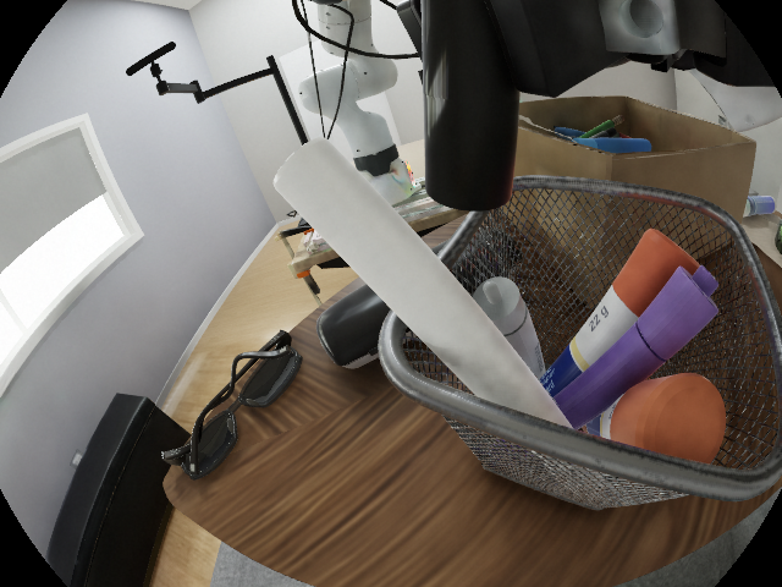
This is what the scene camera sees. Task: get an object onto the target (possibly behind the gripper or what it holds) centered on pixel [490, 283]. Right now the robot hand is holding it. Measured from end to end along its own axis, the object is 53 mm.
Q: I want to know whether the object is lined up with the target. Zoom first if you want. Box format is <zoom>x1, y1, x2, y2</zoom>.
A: <zoom>270, 30, 590, 350</zoom>
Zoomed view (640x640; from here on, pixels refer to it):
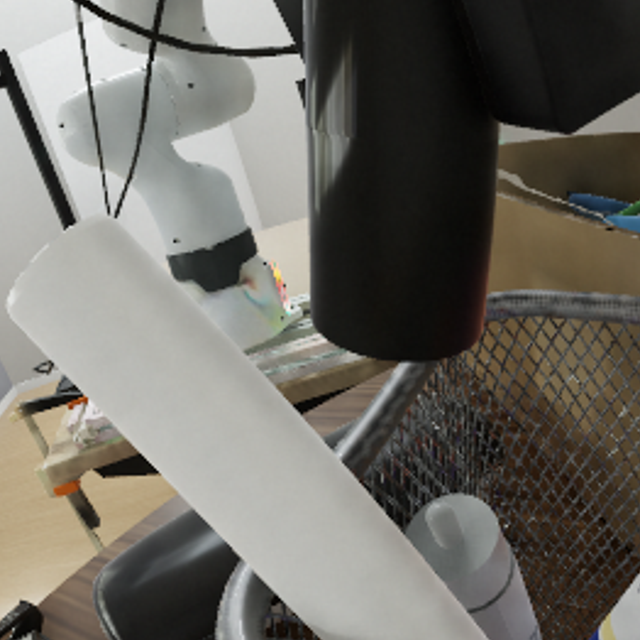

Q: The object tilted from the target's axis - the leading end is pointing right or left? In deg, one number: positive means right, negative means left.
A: -12.1

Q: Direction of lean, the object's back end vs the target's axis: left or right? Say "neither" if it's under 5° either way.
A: Right

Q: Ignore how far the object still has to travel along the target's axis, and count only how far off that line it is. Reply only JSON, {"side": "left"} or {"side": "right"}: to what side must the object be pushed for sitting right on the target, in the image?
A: {"side": "right"}

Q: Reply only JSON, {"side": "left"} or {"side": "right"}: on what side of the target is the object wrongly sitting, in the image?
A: {"side": "left"}

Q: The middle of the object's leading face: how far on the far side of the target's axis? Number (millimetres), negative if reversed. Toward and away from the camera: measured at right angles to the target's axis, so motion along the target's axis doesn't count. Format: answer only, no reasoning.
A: -1.3

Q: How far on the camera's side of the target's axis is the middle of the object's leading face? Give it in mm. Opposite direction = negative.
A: 1.3

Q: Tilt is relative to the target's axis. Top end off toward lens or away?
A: toward

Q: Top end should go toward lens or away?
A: away

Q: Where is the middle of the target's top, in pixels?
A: [439, 507]

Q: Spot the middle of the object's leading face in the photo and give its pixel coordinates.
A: [396, 317]

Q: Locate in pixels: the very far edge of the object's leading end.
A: [392, 280]

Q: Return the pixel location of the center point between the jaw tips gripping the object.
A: [388, 20]

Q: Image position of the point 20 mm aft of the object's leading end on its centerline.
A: [402, 132]

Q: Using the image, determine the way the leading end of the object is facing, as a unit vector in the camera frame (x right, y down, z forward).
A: [0.10, 0.67, 0.74]

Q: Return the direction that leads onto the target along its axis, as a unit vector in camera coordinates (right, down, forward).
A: [0.28, 0.74, 0.62]

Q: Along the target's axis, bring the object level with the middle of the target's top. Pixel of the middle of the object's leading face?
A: [426, 515]

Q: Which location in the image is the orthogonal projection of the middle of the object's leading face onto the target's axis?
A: [413, 309]
